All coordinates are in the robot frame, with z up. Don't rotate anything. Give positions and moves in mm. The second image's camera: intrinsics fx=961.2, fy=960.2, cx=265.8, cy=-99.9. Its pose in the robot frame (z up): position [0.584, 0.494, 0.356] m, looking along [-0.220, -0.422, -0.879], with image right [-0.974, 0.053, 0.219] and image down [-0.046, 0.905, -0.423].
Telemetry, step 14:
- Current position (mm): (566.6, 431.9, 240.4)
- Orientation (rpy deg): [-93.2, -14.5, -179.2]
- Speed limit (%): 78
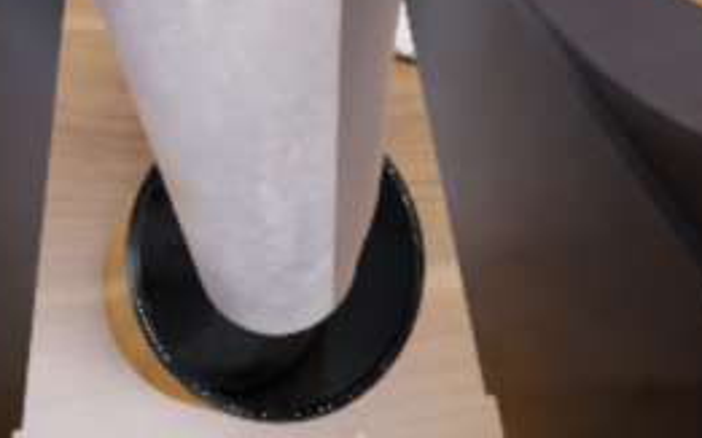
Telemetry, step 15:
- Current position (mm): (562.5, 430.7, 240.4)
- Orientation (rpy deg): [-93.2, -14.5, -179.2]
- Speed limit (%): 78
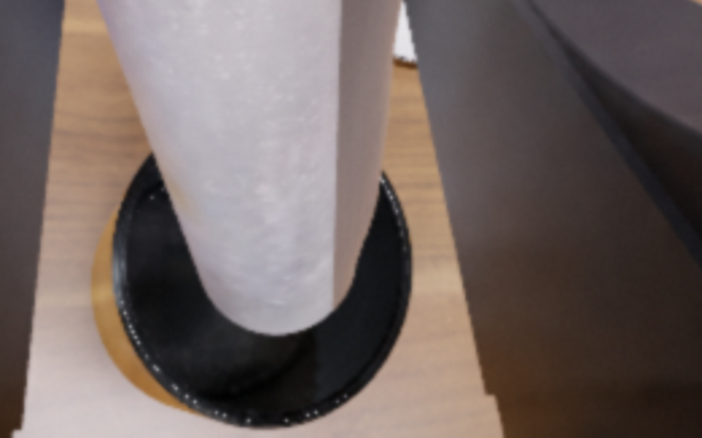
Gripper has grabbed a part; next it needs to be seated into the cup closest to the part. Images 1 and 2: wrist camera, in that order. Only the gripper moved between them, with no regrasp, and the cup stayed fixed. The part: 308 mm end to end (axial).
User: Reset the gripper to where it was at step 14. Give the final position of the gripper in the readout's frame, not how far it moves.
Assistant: (566.6, 431.9, 240.4)
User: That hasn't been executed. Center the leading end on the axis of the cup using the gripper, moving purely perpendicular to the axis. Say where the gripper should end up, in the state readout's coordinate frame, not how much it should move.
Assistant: (562.6, 430.6, 240.4)
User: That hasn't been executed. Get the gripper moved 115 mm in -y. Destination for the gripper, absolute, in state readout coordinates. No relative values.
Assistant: (562.5, 315.7, 240.4)
